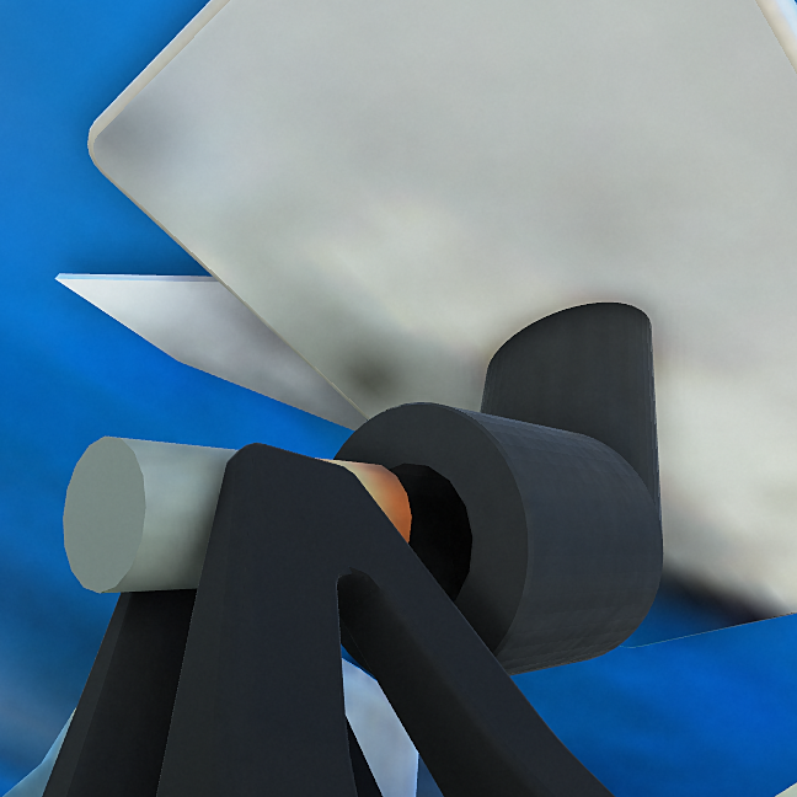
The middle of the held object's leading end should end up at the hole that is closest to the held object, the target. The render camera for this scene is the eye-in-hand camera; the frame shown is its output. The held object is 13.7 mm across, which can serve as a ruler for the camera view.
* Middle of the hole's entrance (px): [407, 541]
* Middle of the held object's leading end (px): [366, 520]
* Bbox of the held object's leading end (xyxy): [326, 463, 410, 578]
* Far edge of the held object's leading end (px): [326, 520]
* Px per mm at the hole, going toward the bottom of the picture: 8.4
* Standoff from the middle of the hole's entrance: 3.6 mm
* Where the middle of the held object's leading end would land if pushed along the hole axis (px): [386, 521]

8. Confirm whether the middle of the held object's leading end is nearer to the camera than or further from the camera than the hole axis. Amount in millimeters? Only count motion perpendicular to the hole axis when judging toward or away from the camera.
Further, 3.5 mm

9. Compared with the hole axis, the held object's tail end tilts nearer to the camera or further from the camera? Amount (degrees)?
0°

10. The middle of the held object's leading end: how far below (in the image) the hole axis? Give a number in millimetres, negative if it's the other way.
-2.4
